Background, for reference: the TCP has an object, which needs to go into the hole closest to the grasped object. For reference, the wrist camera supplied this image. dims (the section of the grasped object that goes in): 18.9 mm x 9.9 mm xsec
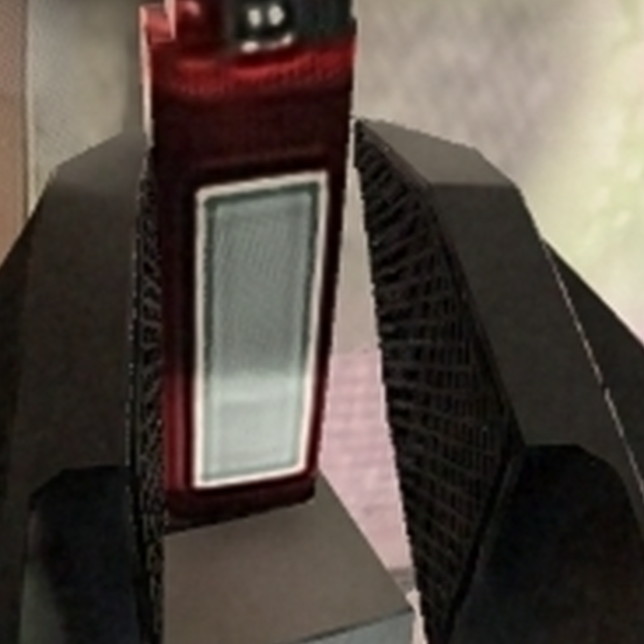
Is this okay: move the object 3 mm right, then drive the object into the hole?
No. That move goes the wrong way. Tilt the object's tail end 12.3° away from the camera, pivoting on its leading end. Turn it 7.9° counterclockwise, as seen from its tail end. Move the object 3 mm left. Then guide it straight in.
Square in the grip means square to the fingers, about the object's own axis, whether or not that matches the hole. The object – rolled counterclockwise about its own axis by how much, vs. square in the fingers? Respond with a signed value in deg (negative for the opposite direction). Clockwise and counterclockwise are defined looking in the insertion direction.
6.9
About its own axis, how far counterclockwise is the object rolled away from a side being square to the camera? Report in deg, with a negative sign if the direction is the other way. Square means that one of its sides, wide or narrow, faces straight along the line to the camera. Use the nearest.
10.1
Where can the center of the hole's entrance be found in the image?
(213, 498)
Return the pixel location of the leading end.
(235, 491)
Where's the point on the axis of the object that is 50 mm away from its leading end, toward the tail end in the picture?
(238, 165)
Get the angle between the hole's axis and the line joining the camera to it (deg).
51.2°
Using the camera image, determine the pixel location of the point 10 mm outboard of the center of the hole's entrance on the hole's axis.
(210, 437)
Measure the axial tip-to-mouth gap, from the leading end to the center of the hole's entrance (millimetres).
1 mm
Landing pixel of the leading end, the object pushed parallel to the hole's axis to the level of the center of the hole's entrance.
(235, 499)
